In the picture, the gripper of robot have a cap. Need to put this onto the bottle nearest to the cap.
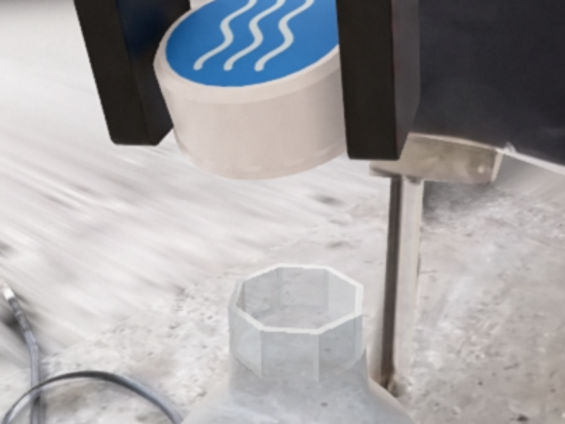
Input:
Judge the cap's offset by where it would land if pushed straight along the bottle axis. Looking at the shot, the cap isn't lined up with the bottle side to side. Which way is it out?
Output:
Left
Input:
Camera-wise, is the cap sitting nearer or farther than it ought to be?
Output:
nearer
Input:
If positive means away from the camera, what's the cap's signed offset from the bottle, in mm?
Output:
-8.5 mm
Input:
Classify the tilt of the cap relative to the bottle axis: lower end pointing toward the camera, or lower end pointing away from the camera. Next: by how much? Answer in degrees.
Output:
Away, 18.4°
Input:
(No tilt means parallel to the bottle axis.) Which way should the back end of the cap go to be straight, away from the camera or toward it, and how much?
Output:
Away from the camera, 18.4 degrees.
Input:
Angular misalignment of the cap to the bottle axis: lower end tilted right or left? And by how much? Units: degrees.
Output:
Right, 9.7°
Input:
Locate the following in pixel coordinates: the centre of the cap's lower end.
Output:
(275, 111)
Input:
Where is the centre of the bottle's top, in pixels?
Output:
(296, 295)
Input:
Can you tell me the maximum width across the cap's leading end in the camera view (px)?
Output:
207 px
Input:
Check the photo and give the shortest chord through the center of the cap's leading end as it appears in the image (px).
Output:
120 px
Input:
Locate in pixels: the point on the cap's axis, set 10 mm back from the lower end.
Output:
(262, 55)
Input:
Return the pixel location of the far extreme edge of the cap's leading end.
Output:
(270, 56)
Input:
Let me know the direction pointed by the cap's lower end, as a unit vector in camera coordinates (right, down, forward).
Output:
[0.19, 0.69, 0.69]
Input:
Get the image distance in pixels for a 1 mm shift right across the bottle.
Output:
5.4
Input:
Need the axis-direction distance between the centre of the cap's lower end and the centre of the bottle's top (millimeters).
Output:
38.3 mm
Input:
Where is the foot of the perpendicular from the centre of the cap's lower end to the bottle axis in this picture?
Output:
(295, 95)
